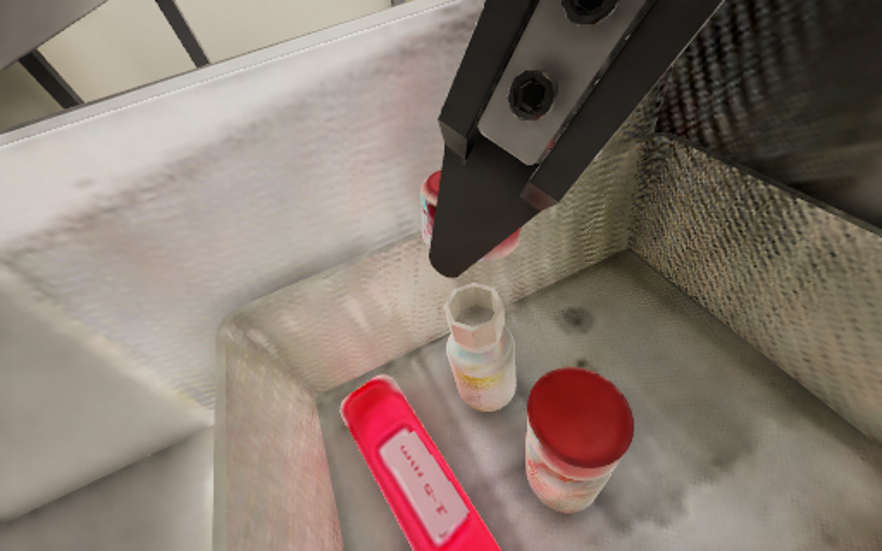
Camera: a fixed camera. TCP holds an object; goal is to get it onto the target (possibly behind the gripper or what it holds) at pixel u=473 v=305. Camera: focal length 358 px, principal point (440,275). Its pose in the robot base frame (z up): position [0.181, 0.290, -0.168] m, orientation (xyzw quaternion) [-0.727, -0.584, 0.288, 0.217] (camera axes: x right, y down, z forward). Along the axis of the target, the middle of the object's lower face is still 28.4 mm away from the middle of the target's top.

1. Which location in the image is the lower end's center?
(470,235)
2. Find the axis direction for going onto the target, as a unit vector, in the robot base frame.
[0.00, 0.00, -1.00]
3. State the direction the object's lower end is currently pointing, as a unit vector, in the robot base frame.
[0.17, -0.22, -0.96]
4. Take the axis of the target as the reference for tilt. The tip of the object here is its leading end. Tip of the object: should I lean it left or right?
Right.
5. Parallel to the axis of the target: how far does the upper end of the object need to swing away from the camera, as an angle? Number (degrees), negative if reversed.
-11
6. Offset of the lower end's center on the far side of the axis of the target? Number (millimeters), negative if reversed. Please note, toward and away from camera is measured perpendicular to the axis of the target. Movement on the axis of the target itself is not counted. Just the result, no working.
-0.8
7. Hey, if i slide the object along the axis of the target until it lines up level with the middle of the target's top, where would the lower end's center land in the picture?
(480,306)
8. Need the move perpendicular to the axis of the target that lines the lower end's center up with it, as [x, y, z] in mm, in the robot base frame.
[-1.0, -2.0, 0.0]
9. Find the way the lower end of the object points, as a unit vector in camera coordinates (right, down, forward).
[-0.02, 0.80, 0.60]
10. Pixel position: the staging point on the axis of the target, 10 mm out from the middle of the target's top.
(469,284)
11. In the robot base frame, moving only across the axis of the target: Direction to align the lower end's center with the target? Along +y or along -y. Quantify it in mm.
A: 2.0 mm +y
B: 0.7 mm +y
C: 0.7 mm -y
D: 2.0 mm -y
D
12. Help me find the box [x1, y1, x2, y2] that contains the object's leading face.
[421, 213, 519, 263]
